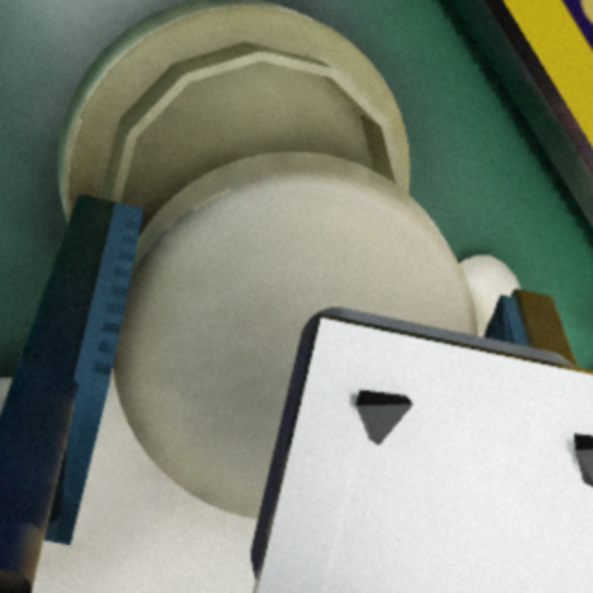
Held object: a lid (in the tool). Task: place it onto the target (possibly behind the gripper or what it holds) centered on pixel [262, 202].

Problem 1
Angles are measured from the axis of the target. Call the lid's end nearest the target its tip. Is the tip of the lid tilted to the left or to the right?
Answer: The tip is tilted to the right.

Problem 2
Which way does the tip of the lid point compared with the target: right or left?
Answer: Right

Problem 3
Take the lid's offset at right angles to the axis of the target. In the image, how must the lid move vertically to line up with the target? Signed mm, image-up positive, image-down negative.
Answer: +17.0 mm

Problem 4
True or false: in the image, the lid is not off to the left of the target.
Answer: True

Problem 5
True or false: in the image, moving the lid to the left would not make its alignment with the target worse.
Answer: True

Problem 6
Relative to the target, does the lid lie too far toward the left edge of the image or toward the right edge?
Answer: It lies too far toward the right edge.
